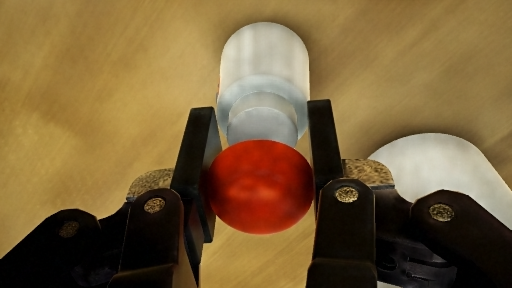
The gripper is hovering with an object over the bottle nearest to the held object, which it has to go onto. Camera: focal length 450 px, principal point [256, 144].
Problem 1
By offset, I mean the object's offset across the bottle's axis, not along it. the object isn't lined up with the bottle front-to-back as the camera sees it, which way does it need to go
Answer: forward, toward the camera
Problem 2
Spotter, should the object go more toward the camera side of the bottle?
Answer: Yes
